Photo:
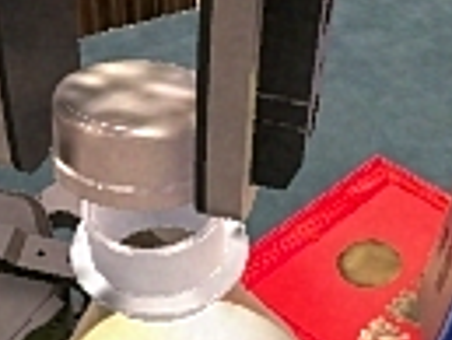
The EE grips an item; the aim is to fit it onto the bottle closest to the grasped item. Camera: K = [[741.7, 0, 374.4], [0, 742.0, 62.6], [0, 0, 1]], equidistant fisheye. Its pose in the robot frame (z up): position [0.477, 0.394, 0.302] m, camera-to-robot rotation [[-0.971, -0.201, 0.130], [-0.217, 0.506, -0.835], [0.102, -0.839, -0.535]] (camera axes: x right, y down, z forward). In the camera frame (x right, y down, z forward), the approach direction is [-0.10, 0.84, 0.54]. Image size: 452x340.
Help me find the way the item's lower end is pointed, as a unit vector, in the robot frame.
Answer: [0.00, 0.22, -0.98]
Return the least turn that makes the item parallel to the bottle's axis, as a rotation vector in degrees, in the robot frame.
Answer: [-12, 0, 0]
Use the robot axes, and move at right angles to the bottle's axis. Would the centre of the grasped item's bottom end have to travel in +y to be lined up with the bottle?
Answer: no
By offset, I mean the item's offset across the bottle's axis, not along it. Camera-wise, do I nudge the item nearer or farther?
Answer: farther
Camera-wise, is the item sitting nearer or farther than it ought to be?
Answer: nearer
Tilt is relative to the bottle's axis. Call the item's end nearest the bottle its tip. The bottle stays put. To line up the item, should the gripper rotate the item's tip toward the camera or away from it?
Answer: Rotate the tip 11° away from the camera.
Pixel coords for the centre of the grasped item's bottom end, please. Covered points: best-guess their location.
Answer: (139, 163)
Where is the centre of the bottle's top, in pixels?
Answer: (152, 200)
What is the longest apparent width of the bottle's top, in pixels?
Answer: 145
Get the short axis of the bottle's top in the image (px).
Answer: 101
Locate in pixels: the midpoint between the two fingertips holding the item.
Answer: (130, 124)
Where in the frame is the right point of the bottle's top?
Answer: (224, 192)
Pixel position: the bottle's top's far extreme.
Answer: (146, 153)
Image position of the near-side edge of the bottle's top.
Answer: (160, 254)
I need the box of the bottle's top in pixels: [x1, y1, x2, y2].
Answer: [80, 153, 224, 255]
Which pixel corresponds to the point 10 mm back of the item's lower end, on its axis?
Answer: (140, 105)
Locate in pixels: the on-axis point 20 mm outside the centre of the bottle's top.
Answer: (141, 104)
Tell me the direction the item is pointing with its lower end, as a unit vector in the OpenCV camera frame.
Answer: [-0.15, 0.93, 0.34]
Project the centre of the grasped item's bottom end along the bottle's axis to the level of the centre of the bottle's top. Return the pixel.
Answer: (145, 210)
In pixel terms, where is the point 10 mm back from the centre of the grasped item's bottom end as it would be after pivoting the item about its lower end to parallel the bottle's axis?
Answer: (133, 112)
